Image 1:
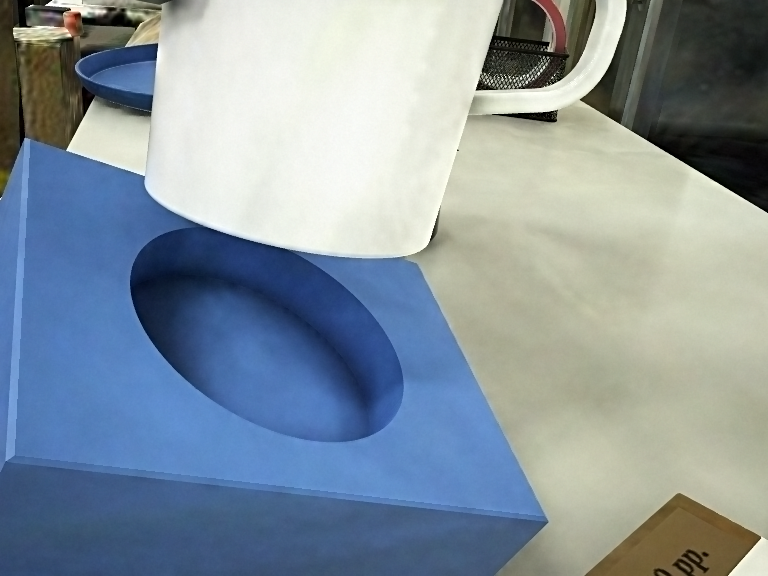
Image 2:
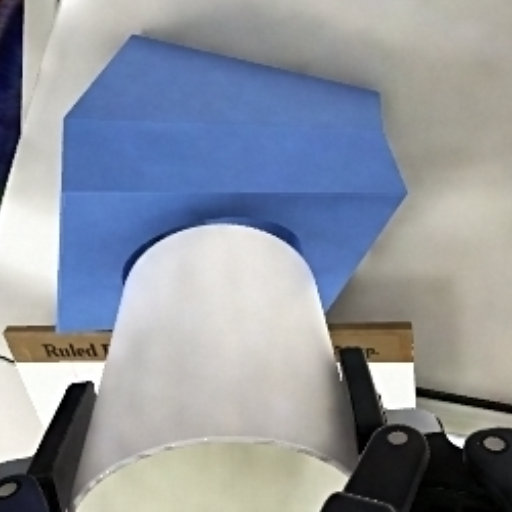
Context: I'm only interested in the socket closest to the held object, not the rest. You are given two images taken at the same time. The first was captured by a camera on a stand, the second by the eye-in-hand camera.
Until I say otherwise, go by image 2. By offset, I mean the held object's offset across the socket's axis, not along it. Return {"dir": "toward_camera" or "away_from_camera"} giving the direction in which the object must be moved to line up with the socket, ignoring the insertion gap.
{"dir": "away_from_camera"}

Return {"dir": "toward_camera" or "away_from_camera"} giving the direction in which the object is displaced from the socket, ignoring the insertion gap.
{"dir": "toward_camera"}

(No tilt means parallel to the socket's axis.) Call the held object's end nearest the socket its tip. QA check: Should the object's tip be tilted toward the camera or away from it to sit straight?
The tip should be tilted 21.5° toward the camera.

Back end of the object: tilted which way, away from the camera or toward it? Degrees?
Toward the camera, 21.5°

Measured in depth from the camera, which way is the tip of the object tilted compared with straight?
Away from the camera

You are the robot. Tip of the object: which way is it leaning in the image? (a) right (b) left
a

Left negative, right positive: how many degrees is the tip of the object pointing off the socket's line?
5.9°

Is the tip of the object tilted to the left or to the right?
The tip is tilted to the right.
